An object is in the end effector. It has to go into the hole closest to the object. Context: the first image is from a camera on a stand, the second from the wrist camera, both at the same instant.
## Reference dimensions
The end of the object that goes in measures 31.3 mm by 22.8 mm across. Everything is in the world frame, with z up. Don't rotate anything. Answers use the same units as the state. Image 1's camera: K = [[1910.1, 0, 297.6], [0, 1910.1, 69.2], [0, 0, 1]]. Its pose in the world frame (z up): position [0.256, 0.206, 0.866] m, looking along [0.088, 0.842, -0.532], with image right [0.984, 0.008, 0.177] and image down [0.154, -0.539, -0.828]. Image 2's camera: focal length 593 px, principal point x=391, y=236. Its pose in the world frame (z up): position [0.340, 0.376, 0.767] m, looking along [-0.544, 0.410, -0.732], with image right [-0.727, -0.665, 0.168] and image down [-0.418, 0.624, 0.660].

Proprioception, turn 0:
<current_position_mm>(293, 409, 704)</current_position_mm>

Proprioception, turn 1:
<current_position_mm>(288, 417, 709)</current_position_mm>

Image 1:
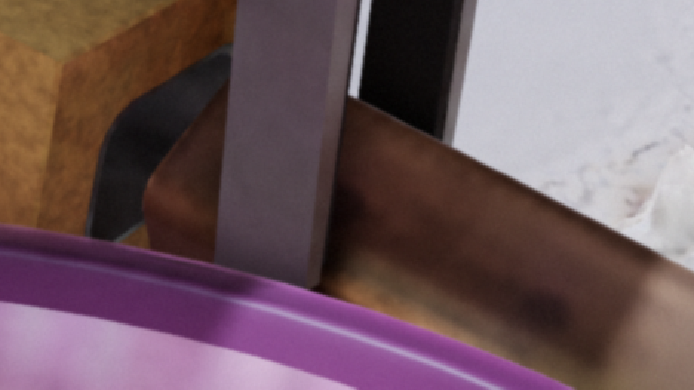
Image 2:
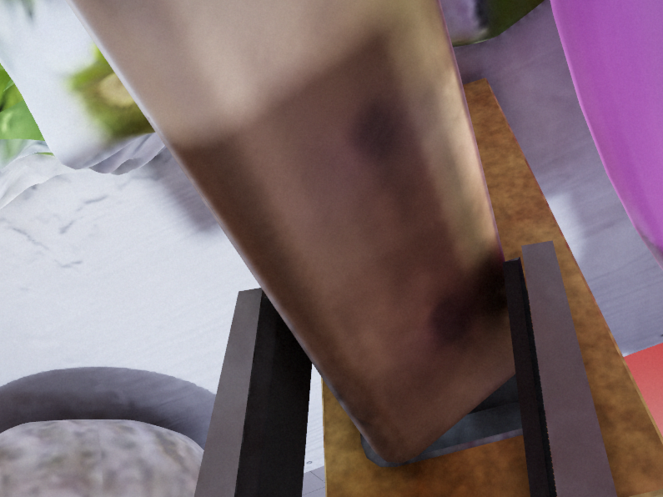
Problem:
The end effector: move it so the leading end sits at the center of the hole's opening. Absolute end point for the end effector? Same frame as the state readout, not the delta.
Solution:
(282, 417, 709)
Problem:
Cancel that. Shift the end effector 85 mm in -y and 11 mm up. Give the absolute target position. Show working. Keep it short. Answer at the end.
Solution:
Now at (288, 417, 709)
Move by (0, -85, 11)
x: 288 + 0 = 288
y: 417 - 85 = 332
z: 709 + 11 = 720
Answer: (288, 332, 720)
